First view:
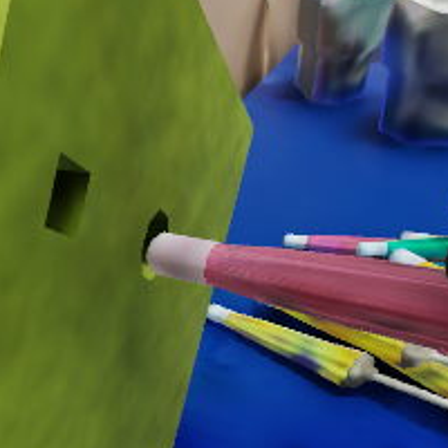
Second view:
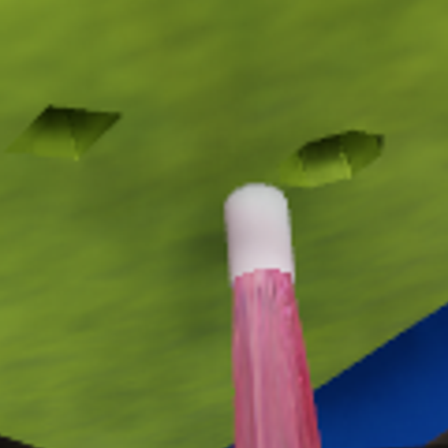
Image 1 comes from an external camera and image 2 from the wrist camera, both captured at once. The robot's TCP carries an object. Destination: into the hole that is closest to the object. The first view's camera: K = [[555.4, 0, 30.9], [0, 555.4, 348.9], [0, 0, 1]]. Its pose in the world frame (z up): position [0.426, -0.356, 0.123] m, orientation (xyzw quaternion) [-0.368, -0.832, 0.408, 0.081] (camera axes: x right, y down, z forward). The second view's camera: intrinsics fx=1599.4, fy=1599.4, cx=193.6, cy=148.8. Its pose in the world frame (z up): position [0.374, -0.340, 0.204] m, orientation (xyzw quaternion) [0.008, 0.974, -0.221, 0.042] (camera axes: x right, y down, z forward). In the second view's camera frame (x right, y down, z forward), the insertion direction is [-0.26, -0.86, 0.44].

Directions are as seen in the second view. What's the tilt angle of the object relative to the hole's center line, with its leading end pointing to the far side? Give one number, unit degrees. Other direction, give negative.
7
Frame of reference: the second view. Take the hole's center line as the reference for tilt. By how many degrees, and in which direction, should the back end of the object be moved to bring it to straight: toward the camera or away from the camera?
7°, away from the camera
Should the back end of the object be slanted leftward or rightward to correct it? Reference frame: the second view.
It should be slanted rightward.
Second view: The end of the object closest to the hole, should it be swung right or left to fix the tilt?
It should be swung left.
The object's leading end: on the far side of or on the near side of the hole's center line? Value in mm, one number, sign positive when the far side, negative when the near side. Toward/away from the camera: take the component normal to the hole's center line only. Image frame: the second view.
-4.6
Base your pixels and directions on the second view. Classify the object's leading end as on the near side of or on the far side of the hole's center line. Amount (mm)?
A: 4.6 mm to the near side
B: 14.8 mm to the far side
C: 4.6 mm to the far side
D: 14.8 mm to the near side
A
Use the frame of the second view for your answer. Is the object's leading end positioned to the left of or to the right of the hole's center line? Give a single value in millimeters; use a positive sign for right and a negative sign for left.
-6.8
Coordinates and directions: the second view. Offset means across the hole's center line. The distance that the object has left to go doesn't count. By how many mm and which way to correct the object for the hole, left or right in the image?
6.8 mm right
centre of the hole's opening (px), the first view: (155, 245)
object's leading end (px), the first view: (153, 252)
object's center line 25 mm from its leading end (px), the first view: (381, 298)
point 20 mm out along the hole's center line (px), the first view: (314, 270)
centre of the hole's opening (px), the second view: (330, 159)
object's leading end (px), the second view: (254, 192)
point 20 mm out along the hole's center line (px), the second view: (404, 379)
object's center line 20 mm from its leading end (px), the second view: (275, 423)
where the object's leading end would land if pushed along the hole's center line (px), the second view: (245, 163)
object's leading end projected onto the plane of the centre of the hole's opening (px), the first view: (132, 248)
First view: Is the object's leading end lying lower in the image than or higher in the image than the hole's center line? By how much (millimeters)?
lower, 0.9 mm
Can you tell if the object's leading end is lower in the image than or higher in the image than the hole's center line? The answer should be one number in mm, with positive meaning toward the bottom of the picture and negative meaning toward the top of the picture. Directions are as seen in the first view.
0.9
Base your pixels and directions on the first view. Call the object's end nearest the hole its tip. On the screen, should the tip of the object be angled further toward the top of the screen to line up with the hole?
No
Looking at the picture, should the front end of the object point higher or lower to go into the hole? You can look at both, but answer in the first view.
lower
